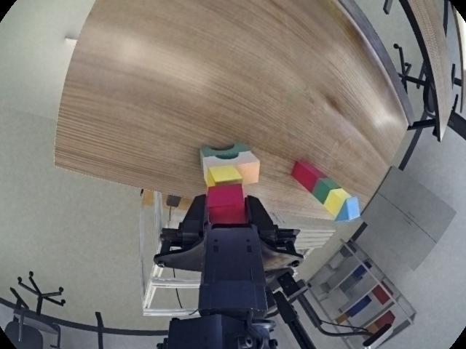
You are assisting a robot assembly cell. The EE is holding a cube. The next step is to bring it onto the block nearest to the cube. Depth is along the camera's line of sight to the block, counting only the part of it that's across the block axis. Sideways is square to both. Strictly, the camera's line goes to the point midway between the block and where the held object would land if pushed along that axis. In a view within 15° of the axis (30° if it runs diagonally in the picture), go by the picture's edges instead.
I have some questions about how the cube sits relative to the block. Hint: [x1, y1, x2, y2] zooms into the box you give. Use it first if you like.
[180, 150, 280, 250]
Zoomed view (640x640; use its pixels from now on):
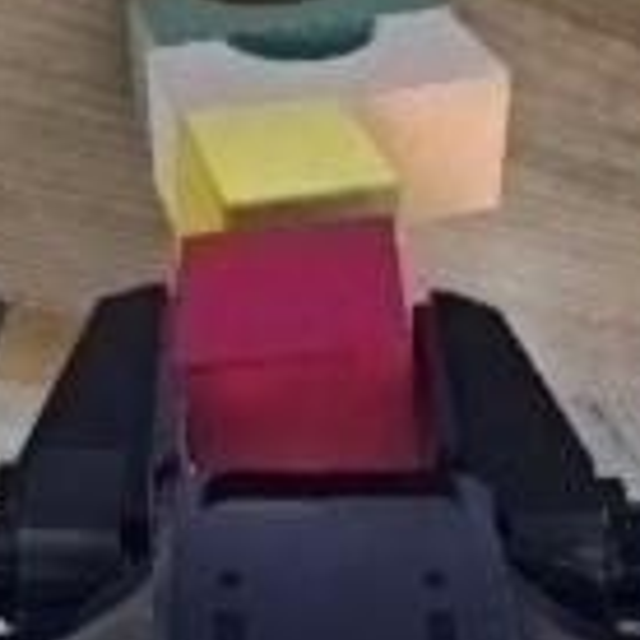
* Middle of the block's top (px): [311, 275]
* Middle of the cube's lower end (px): [298, 301]
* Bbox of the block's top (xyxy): [218, 181, 409, 364]
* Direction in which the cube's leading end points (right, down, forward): [-0.04, -0.51, 0.86]
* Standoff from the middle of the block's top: 6.8 mm
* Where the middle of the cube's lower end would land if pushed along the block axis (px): [284, 274]

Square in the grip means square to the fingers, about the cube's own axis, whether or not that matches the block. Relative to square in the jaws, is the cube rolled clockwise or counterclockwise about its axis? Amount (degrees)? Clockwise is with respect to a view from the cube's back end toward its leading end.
Counterclockwise, 9°

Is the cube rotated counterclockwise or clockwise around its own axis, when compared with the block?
Counterclockwise

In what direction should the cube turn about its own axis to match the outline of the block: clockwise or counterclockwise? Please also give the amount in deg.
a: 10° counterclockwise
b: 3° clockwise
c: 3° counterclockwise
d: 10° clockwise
d

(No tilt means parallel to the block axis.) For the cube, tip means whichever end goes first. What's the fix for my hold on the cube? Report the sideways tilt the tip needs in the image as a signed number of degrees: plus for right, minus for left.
-16°

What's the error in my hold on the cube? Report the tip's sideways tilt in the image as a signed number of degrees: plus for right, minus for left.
16°

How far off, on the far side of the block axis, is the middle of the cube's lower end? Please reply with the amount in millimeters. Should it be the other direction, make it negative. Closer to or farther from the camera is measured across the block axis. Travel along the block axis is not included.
-2.7

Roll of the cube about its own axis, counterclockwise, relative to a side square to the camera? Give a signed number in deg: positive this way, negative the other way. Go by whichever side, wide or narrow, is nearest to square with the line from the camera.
6

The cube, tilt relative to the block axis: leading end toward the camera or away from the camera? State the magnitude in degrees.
Away, 8°
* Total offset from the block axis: 4.6 mm
